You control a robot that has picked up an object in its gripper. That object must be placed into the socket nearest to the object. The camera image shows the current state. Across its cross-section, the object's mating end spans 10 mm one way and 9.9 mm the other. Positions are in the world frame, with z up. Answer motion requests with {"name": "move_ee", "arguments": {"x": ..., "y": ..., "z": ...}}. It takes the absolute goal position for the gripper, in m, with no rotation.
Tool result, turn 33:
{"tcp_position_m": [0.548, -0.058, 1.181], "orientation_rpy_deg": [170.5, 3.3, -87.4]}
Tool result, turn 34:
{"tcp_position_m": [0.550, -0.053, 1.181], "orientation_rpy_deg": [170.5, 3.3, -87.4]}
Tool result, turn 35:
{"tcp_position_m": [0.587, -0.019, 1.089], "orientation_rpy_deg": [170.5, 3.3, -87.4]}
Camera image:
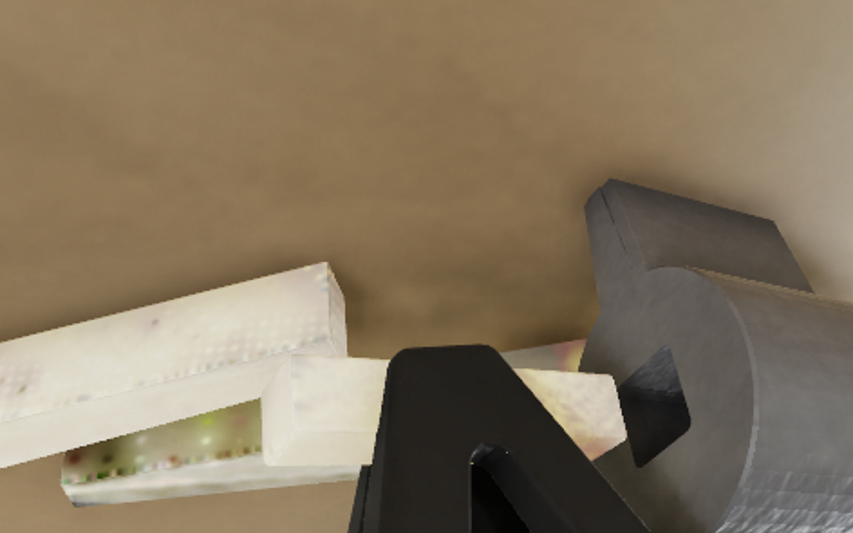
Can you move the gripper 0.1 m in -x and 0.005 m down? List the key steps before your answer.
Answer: Now at [0.587, -0.019, 1.089]
Move by [-0.100, 0.000, -0.005]
x: 0.587 - 0.100 = 0.487
y: -0.019 + 0.000 = -0.019
z: 1.089 - 0.005 = 1.084
Final answer: {"name": "move_ee", "arguments": {"x": 0.487, "y": -0.019, "z": 1.084}}
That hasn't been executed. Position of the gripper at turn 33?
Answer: [0.548, -0.058, 1.181]
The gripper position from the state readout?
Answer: [0.587, -0.019, 1.089]
